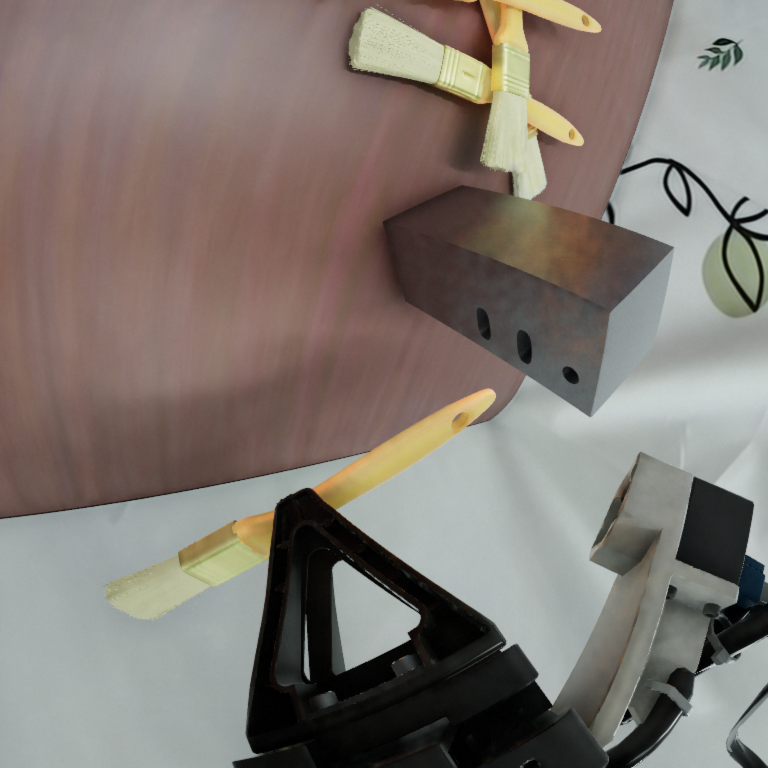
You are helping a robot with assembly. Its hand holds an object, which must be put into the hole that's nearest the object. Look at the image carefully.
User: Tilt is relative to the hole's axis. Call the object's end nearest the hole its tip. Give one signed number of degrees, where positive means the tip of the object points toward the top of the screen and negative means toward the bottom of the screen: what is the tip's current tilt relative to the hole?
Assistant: -5
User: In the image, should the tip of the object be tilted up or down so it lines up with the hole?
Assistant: up
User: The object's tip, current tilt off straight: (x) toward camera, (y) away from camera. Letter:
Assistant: x
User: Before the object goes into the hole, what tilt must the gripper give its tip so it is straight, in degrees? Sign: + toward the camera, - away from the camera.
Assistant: -5°
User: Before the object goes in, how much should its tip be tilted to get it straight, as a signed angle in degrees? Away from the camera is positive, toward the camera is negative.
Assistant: +5°
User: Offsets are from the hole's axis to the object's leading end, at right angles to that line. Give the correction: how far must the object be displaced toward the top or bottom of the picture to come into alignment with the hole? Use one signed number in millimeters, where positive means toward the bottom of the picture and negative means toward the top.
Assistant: -6.1 mm
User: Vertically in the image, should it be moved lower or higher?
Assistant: Higher
